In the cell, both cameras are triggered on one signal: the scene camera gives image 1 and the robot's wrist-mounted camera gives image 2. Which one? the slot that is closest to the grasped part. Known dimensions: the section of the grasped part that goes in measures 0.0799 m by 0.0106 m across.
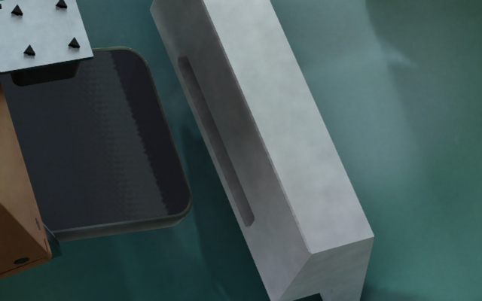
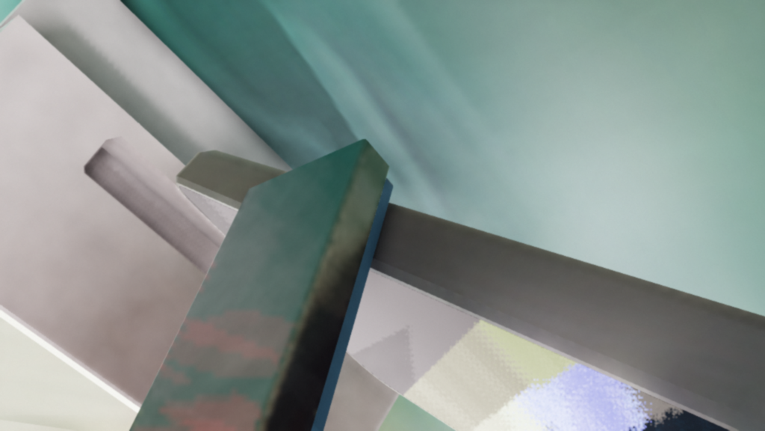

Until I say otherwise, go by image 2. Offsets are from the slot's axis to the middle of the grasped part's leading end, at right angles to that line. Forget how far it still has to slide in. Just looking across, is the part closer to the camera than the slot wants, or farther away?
farther away
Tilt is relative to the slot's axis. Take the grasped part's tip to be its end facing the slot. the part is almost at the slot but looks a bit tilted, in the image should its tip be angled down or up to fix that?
its tip should be angled down.
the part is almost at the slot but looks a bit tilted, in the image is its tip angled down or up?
its tip is angled up.
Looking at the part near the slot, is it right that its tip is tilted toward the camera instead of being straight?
No
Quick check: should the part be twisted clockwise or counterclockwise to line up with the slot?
counterclockwise
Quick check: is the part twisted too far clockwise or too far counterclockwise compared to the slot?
clockwise
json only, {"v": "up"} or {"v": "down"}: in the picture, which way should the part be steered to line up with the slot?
{"v": "up"}
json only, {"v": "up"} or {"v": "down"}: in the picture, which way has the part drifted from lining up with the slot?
{"v": "down"}
